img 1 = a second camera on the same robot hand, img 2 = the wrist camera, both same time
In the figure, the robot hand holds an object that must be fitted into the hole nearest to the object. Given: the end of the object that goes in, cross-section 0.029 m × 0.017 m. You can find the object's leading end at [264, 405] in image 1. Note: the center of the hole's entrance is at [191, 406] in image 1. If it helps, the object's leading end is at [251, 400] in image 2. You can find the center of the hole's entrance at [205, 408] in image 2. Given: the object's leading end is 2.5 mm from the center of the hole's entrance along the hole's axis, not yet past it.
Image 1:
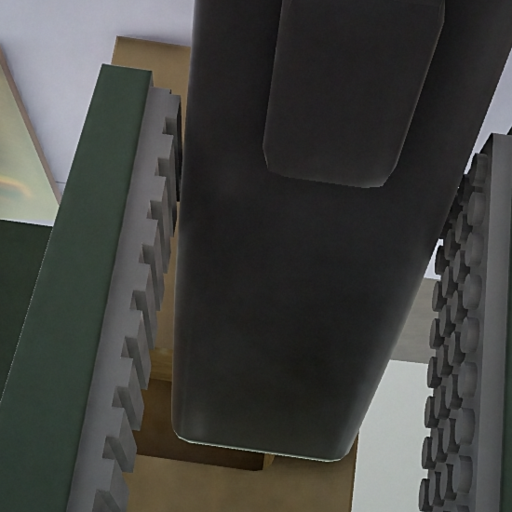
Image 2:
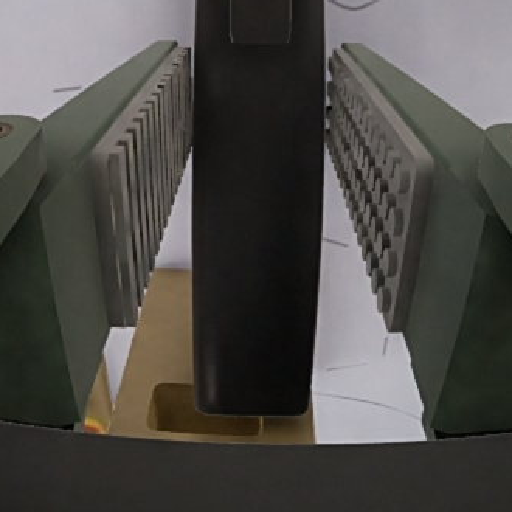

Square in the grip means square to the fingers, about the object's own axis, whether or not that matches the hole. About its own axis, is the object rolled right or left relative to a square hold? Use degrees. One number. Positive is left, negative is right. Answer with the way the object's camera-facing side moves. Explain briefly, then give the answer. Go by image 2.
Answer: Across its leading end, its midline runs from [197, 398] to [306, 400]
Square in the fingers, that would run from [197, 398] to [306, 400]
So it's rolled about 0°
So: 0

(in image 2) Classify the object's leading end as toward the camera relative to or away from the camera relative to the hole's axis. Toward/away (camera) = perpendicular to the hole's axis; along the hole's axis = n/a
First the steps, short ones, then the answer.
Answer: Leading end at [251, 400], hole at [205, 408]
Gap along the axis ≈ 2.5 mm
Pushed straight in, it lands at [251, 406]
Its miss has a component of 3.0 px away from the camera
Scale that way ≈ 2.78 px/mm
Offset = 3.0 / 2.78 = 1.1 mm
So: away

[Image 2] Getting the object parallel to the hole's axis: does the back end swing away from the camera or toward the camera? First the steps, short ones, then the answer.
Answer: Leading end at [251, 400]
50 mm back along its center line: [256, 216]
If it were straight, that would be at [260, 235]
The difference has a component of 23.8 px away from the camera
At about 2.28 px/mm, that's 23.8 / 2.28 = 10.4 mm
Its back end leans asin(10.4 / 50) = 12° that way, so its leading end points toward the camera
So: toward
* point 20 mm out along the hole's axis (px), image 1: [191, 386]
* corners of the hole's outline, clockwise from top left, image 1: [112, 340], [286, 365], [272, 473], [92, 448]
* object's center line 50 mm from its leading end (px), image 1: [294, 262]
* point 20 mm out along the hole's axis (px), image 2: [205, 353]
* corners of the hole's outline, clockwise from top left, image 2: [154, 381], [262, 387], [262, 436], [144, 430]
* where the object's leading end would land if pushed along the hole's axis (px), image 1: [263, 407]

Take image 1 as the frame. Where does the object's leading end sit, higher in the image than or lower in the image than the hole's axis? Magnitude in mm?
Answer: lower, 0.1 mm

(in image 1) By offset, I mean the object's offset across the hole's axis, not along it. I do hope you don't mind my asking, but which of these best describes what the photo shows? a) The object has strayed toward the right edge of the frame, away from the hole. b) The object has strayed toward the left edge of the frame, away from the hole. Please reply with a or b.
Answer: a

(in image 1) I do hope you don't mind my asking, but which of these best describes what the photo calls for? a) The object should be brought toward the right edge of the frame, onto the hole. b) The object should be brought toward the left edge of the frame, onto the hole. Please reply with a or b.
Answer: b
